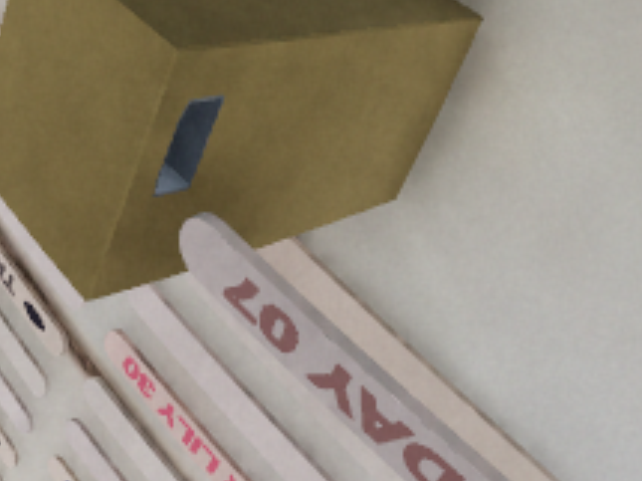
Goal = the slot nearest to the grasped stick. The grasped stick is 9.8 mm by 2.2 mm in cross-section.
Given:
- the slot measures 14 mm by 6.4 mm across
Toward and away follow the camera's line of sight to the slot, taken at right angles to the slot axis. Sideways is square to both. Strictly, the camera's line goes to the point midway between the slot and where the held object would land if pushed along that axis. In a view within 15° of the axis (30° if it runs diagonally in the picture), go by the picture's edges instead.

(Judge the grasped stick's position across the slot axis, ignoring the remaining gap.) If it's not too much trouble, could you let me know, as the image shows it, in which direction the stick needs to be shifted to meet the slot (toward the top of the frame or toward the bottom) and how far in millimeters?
Toward the top of the frame, 7.4 mm

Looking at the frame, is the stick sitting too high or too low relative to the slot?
Too low

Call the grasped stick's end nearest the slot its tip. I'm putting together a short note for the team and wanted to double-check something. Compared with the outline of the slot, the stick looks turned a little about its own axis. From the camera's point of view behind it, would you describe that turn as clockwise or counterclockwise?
Counterclockwise

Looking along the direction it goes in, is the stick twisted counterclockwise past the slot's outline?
Yes.

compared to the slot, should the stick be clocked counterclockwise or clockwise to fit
clockwise

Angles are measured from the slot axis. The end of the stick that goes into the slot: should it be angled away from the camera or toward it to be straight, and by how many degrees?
Away from the camera, 3°
